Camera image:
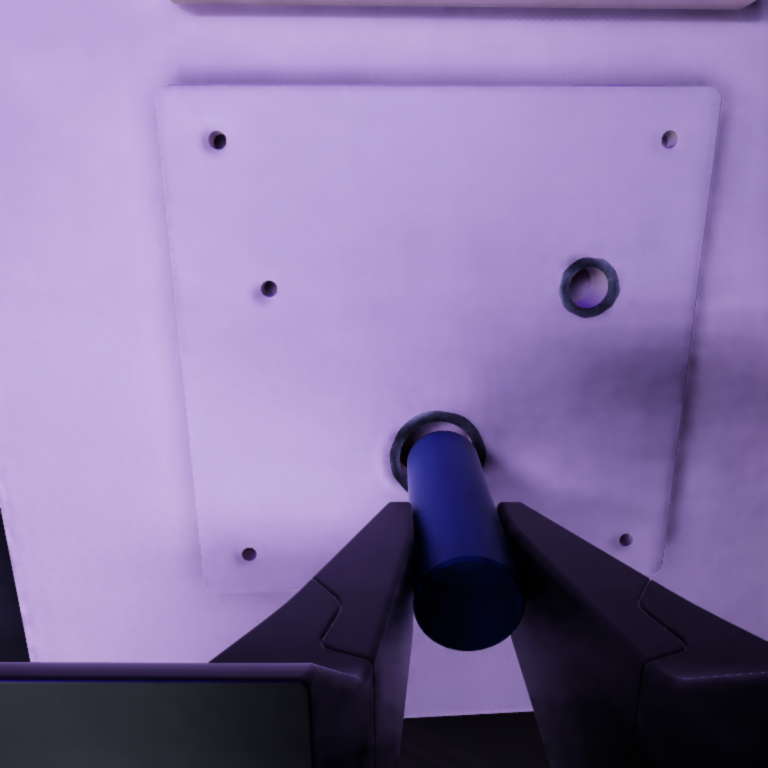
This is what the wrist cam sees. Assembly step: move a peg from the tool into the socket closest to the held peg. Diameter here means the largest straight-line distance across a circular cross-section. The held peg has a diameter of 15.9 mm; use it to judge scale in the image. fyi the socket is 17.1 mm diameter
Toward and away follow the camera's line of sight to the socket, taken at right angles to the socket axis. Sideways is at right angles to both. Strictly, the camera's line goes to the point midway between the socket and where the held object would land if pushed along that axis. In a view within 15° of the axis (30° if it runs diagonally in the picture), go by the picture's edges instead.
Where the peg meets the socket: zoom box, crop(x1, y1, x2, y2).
crop(280, 320, 580, 620)
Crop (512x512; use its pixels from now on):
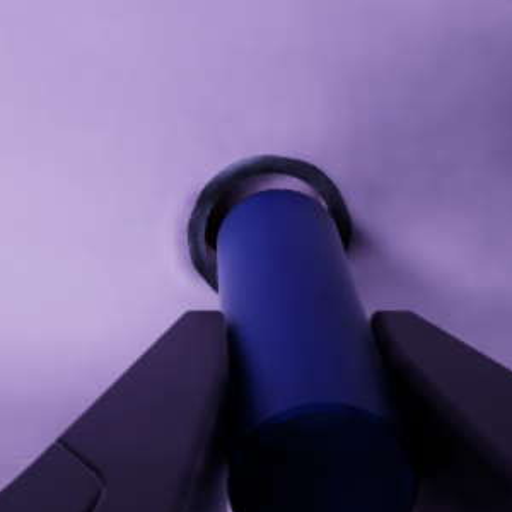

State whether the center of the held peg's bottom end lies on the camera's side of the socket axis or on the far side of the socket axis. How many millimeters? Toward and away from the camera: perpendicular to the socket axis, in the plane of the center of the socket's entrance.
0 mm

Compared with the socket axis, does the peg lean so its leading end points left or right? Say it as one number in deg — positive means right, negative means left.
5

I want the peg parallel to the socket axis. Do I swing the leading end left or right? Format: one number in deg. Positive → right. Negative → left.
-5

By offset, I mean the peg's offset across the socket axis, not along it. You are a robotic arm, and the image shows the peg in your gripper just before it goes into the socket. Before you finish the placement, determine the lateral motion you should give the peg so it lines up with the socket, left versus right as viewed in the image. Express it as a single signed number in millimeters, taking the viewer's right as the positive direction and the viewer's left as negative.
-1 mm
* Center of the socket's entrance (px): (268, 234)
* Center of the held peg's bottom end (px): (277, 244)
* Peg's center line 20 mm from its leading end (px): (291, 318)
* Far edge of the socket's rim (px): (290, 289)
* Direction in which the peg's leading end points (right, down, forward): [0.02, -0.28, 0.96]
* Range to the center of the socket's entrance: 13.5 cm
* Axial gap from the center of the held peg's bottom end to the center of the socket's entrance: 3 mm
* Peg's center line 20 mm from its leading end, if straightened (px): (305, 314)
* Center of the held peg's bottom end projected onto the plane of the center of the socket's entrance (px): (274, 235)
